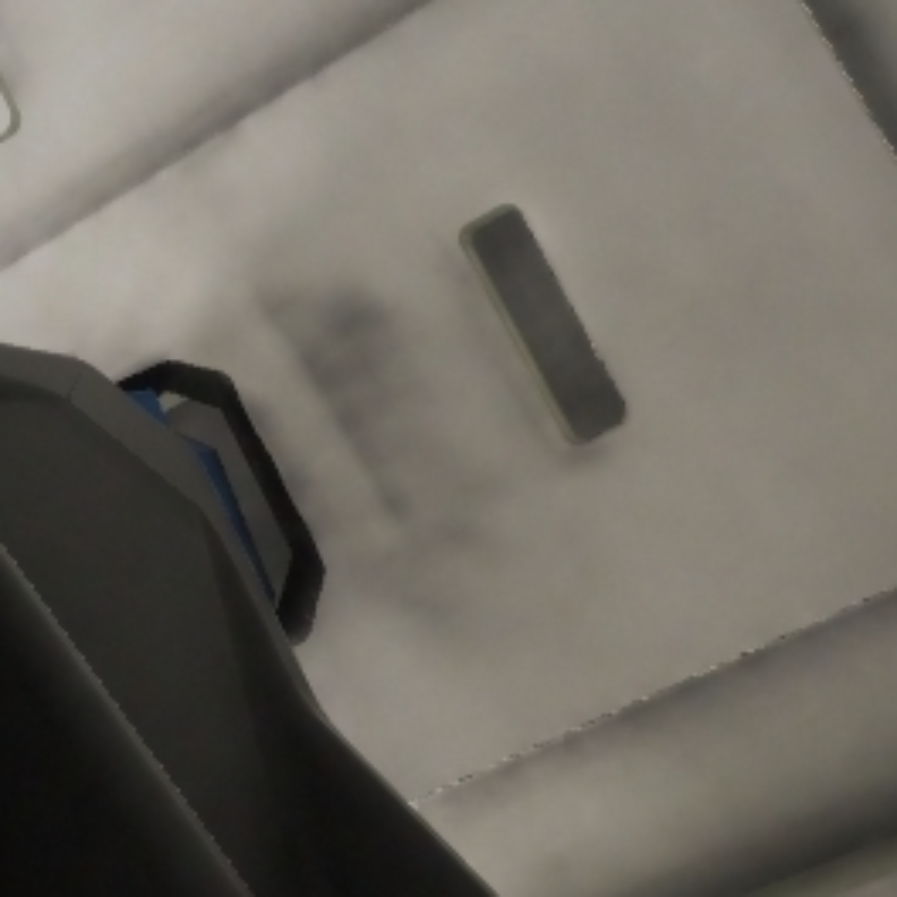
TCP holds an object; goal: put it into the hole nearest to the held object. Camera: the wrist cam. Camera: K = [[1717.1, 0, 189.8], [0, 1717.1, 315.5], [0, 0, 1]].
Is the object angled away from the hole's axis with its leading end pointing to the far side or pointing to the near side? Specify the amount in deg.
far side, 1°

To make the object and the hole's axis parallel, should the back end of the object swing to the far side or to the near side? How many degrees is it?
far side, 1°

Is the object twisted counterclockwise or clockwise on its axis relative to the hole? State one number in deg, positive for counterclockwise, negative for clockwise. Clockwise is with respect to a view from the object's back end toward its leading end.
-5

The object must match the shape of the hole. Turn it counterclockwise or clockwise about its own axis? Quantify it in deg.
counterclockwise, 5°

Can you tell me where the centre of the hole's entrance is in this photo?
(201, 510)

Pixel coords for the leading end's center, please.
(192, 544)

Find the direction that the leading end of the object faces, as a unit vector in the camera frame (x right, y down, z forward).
[0.36, -0.01, 0.93]

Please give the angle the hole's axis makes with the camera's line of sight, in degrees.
23°

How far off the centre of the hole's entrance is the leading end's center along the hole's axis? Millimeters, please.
4.1 mm

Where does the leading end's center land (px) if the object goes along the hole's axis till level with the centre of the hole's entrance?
(213, 538)

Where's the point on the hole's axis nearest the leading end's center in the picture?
(180, 516)

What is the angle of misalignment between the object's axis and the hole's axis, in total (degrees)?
2°
